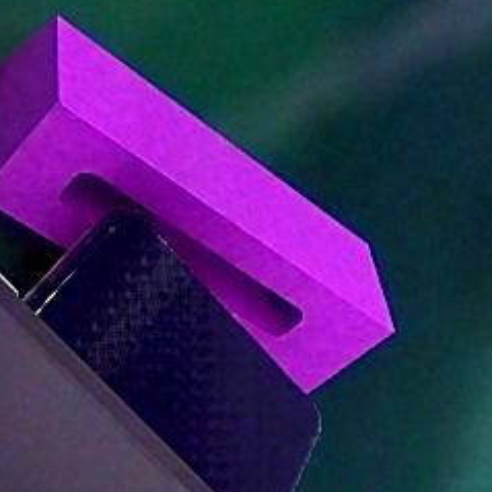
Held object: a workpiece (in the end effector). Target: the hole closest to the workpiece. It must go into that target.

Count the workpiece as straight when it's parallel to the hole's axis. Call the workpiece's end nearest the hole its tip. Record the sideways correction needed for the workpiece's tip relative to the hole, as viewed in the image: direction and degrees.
Left, 23°

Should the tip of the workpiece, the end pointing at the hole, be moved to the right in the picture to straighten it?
No

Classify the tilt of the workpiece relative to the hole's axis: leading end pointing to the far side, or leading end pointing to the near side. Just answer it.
far side

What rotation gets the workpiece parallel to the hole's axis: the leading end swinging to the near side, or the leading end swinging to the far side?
near side

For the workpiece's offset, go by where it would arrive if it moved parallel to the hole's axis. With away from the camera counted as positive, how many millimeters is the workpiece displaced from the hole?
3.2 mm

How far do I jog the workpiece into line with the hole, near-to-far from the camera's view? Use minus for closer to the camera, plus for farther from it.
-3.2 mm
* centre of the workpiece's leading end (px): [218, 316]
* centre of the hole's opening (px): [188, 260]
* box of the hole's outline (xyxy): [59, 177, 302, 332]
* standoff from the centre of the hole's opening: 18.1 mm
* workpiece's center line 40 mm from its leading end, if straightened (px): [238, 445]
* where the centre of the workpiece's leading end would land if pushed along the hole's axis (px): [210, 266]
